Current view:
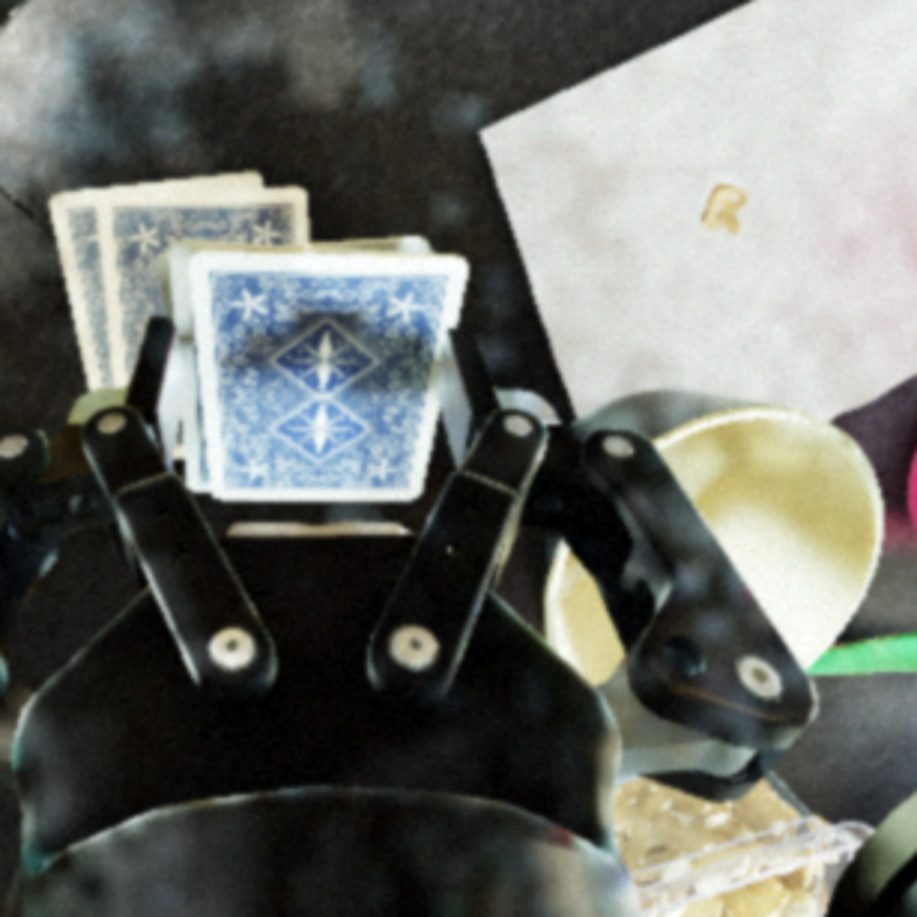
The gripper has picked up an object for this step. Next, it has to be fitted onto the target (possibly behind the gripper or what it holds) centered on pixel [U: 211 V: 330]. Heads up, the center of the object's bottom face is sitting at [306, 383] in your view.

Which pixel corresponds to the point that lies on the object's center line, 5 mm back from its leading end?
[306, 396]

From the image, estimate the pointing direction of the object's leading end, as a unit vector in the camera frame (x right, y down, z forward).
[-0.02, -0.66, 0.75]

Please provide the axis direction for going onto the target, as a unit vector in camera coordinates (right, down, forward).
[-0.17, -0.31, 0.93]

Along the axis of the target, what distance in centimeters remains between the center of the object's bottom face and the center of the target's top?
Can't tell exactly from this far: roughly 4.2 to 6.7 cm. A closer look would help.

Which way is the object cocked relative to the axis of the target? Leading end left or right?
right

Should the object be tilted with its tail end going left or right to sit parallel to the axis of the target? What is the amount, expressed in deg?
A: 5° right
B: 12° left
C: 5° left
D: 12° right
D

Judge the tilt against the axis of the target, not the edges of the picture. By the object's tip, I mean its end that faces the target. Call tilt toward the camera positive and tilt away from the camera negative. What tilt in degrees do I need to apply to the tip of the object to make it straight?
-21°

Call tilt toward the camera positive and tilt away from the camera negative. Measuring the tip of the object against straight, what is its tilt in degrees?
+21°

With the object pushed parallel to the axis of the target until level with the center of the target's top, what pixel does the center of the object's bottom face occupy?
[285, 333]

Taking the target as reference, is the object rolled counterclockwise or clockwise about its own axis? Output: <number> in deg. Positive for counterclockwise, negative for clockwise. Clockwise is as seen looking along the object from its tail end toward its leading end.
1

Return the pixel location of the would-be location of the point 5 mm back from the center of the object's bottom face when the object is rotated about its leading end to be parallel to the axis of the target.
[308, 390]

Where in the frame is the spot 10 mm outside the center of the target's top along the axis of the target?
[211, 339]

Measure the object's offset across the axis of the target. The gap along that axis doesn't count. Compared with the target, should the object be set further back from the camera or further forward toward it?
Further forward
